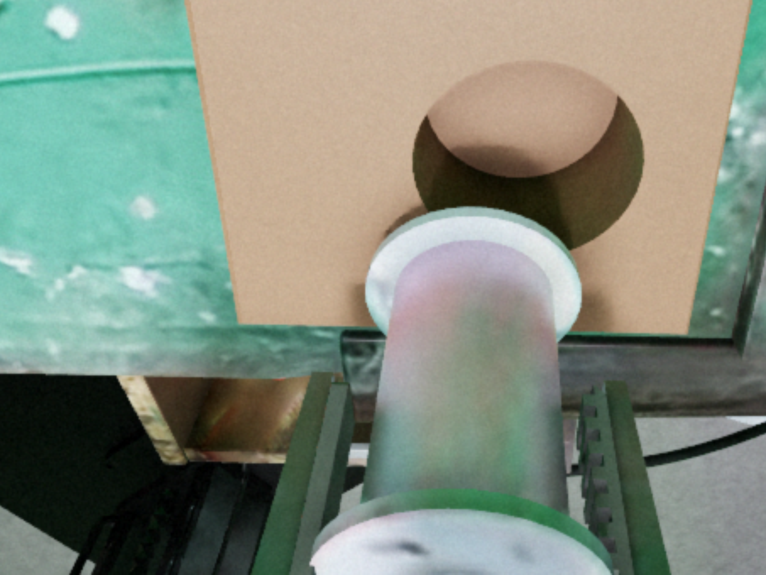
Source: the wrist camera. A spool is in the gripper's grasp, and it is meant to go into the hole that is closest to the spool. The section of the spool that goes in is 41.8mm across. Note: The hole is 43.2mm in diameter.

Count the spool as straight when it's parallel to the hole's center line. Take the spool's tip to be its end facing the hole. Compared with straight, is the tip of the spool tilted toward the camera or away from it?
The tip is tilted 5° toward the camera.
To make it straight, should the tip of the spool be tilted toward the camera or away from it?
The tip should be tilted 5° away from the camera.
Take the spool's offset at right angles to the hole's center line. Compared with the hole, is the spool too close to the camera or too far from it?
Too far
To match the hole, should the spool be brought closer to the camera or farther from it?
Closer
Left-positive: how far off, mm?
11.2 mm
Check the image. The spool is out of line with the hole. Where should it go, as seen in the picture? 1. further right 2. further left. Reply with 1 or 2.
1
